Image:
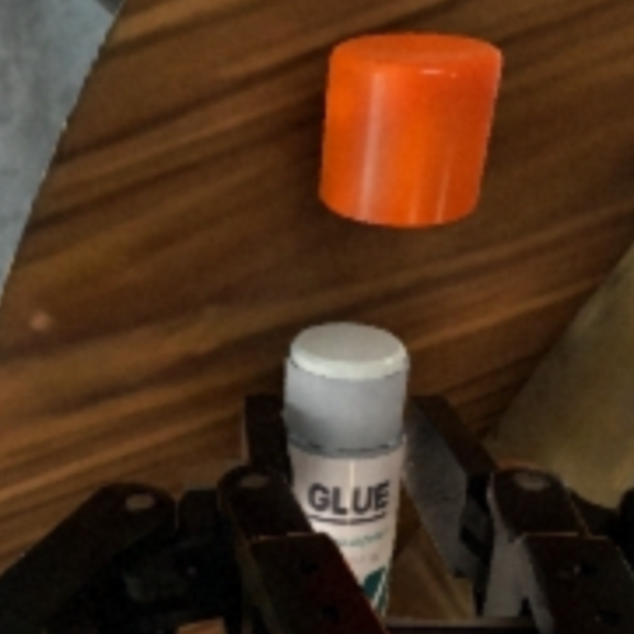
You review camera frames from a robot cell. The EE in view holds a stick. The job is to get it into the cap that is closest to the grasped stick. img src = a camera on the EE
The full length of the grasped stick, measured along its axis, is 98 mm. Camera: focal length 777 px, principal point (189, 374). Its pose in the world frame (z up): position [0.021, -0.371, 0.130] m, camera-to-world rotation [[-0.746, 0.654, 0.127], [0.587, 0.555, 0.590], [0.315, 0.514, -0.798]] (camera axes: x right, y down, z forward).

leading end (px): (348, 341)
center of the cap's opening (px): (397, 196)
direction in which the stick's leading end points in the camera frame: [-0.02, -0.91, -0.42]
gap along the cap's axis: 30 mm
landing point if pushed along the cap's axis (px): (361, 195)
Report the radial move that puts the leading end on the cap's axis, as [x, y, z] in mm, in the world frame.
[-4.4, 3.2, 2.9]
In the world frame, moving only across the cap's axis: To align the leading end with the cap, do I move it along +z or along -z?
+z
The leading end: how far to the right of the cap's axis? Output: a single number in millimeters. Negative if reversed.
-6
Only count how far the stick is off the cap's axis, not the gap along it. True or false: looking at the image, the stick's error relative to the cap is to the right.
False
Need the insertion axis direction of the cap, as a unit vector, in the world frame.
[-0.59, -0.81, 0.00]
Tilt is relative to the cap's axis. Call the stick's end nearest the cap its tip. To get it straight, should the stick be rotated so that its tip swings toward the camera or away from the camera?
Toward the camera
